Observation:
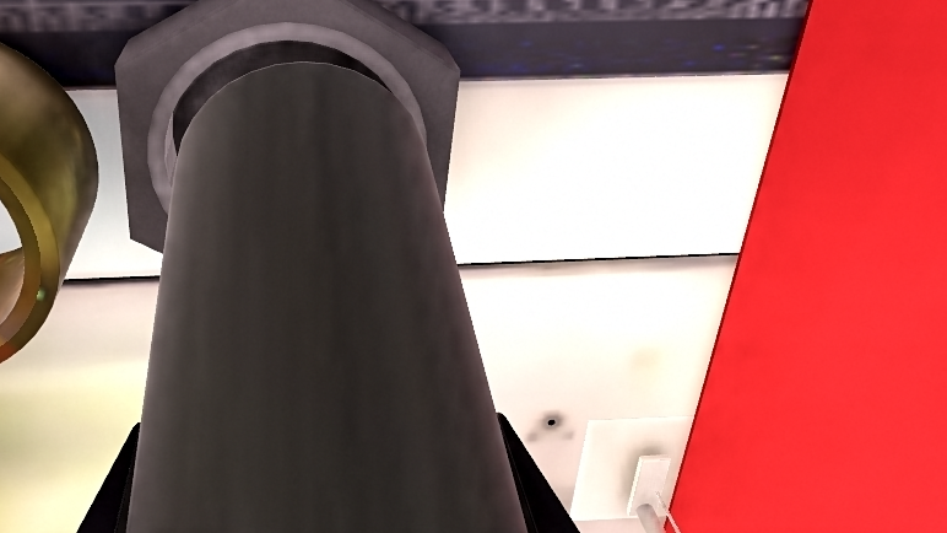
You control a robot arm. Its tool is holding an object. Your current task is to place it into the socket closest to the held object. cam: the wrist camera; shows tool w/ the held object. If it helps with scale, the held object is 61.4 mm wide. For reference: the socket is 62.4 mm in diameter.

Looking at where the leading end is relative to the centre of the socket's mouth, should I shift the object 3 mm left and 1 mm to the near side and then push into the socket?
No. Tilt the object's back end 5° to the near side, pivoting on its leading end. Then make that move, and push it straight in.
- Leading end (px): (302, 173)
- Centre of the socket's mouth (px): (288, 159)
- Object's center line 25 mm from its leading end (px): (306, 233)
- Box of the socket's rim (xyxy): [165, 41, 409, 261]
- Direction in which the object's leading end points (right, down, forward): [-0.06, -0.53, 0.85]
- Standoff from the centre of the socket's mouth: 7 mm
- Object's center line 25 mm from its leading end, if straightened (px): (306, 225)
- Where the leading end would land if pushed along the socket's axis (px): (302, 161)
